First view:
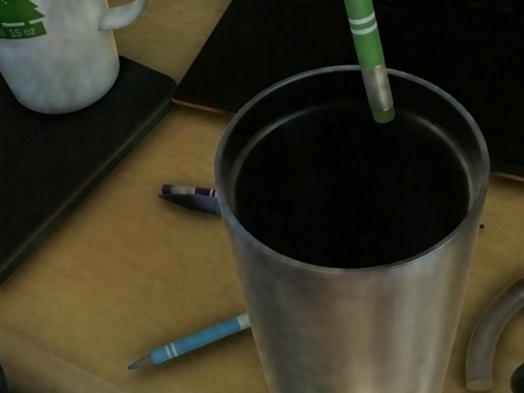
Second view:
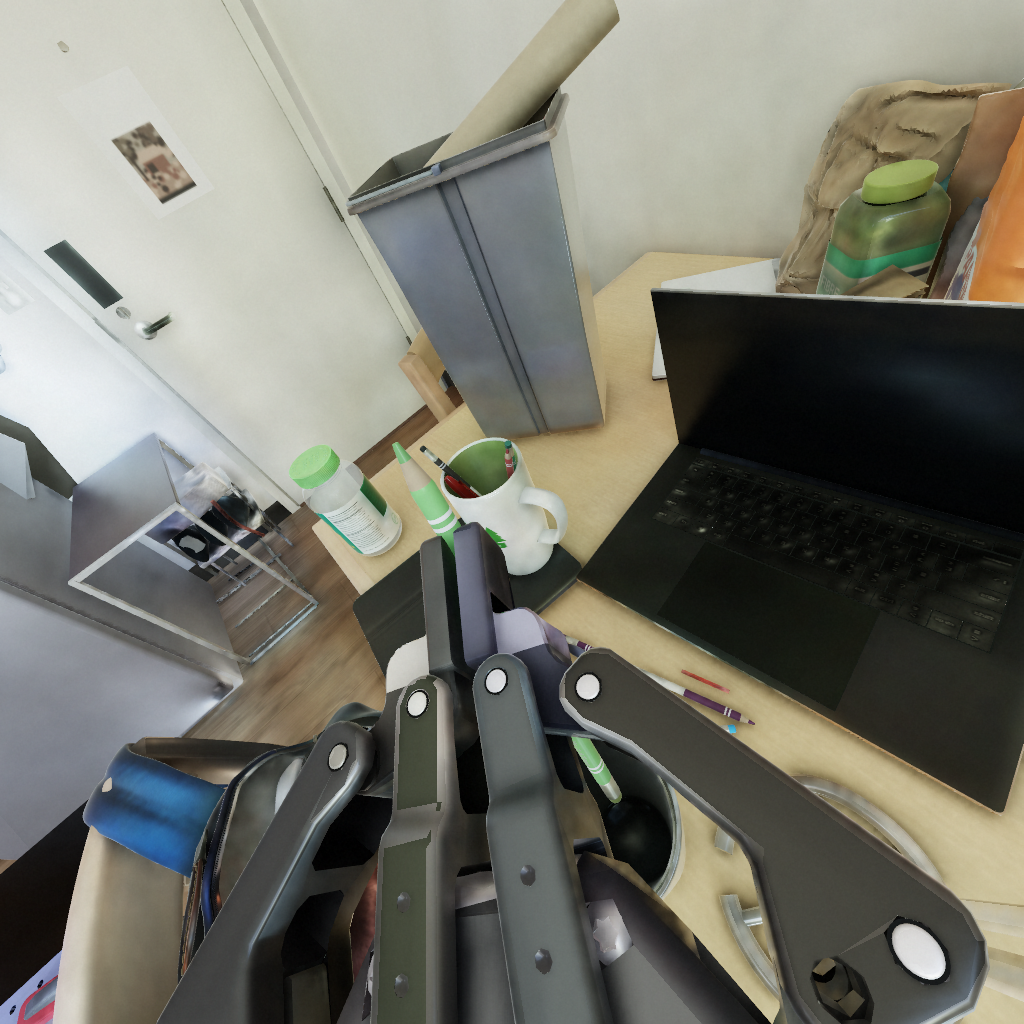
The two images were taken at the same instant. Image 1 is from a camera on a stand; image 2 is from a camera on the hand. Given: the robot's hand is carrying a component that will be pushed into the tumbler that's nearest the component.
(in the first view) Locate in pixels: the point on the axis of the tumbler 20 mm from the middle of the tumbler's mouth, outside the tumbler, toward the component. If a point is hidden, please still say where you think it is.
[347, 109]
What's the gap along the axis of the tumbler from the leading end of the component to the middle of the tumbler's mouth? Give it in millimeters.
6.3 mm
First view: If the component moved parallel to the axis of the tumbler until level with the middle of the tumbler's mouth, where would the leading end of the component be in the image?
[384, 133]
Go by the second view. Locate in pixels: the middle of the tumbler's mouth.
[590, 810]
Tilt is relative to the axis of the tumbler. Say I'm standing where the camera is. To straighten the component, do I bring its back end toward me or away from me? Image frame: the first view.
Toward
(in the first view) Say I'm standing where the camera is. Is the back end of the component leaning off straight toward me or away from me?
Away
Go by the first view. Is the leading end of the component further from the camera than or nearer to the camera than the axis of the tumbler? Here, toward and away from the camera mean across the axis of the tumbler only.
further
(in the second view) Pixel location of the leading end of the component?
[615, 796]
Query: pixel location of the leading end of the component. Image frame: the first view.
[384, 118]
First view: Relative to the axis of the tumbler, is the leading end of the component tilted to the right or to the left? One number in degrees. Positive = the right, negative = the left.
+11
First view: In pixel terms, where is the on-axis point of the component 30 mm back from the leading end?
[364, 27]
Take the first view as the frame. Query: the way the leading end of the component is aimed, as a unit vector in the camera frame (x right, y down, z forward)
[0.28, 0.75, 0.60]
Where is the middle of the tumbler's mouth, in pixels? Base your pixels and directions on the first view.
[348, 158]
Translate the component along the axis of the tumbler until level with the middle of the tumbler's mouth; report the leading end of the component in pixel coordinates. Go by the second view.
[617, 798]
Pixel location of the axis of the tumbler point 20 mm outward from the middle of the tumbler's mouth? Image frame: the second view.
[581, 805]
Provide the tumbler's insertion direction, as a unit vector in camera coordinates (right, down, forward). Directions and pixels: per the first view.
[0.10, 0.62, 0.78]
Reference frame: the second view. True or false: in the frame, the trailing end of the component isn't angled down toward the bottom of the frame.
True
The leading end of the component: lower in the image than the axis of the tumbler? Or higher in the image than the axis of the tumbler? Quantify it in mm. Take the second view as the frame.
higher, 4.3 mm
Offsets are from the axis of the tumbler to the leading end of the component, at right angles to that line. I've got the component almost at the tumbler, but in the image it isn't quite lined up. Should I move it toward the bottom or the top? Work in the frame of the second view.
bottom
